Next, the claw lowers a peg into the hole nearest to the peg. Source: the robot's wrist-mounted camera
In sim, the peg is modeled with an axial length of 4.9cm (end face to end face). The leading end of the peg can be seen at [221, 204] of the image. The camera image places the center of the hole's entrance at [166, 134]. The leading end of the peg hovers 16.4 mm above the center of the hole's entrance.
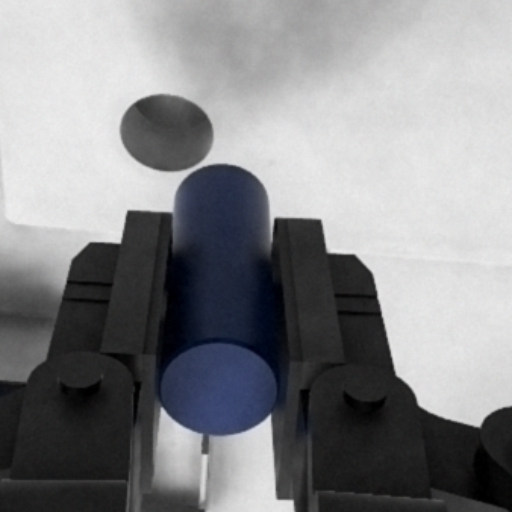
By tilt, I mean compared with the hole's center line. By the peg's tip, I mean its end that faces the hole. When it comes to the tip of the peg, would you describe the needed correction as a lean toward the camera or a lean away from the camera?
Toward

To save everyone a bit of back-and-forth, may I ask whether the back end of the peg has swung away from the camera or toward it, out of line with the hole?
Toward

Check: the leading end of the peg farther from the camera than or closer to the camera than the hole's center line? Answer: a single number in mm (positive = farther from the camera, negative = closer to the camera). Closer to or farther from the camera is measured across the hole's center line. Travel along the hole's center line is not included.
1.1

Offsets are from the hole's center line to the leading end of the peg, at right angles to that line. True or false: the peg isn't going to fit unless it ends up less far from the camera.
True

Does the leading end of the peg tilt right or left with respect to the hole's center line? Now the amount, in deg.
left, 2 degrees

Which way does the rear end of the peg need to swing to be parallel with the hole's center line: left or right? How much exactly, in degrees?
left, 2 degrees
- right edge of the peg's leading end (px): [268, 211]
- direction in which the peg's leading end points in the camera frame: [0.01, -0.46, 0.89]
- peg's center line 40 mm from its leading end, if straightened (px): [200, 382]
